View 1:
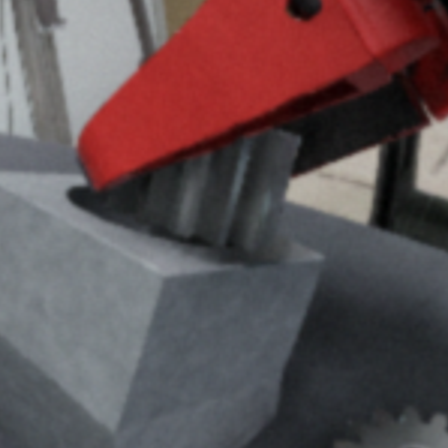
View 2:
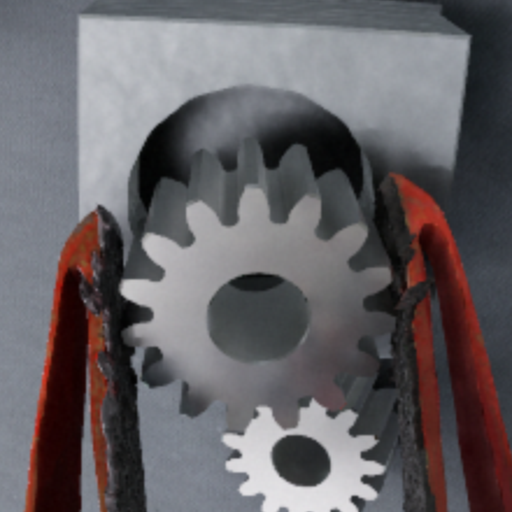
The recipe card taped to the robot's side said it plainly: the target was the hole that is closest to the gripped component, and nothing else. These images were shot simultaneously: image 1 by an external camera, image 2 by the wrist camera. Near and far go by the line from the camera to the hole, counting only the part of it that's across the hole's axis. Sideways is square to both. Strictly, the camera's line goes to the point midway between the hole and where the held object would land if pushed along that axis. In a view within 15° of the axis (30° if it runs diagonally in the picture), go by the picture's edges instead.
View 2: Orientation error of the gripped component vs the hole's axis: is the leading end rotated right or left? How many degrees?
1° left
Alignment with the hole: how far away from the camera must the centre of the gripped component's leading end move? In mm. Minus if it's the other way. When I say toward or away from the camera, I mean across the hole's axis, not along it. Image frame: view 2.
-8.1
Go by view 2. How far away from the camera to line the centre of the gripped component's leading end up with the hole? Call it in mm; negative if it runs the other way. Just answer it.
-8.1
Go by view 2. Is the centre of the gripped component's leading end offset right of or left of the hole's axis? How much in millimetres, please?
0.5 mm right
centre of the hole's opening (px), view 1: (154, 212)
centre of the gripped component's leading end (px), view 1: (184, 217)
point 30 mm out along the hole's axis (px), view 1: (183, 88)
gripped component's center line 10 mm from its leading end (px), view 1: (194, 175)
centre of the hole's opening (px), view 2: (251, 206)
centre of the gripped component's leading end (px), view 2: (255, 252)
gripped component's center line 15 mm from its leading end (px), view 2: (257, 290)
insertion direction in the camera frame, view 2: [0.04, -0.30, 0.95]
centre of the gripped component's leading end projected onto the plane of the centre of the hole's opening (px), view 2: (254, 248)
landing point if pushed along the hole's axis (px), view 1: (182, 224)
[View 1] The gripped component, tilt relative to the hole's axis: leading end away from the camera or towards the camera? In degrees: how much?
1° towards
